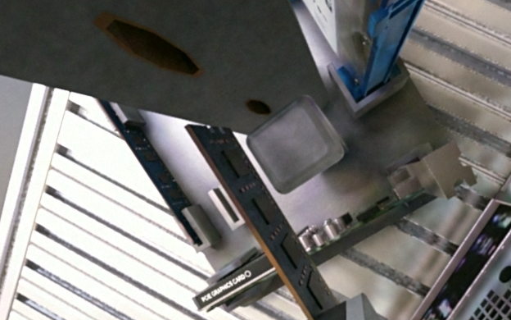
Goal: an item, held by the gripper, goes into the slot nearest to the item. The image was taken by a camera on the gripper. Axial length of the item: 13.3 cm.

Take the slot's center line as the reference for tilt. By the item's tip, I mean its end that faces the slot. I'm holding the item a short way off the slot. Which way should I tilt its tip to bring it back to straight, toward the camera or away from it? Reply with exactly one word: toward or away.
away
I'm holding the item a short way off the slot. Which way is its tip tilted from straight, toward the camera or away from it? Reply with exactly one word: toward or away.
toward
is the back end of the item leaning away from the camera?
yes
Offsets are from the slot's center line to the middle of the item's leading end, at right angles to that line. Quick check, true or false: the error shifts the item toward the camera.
False
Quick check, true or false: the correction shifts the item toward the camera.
True
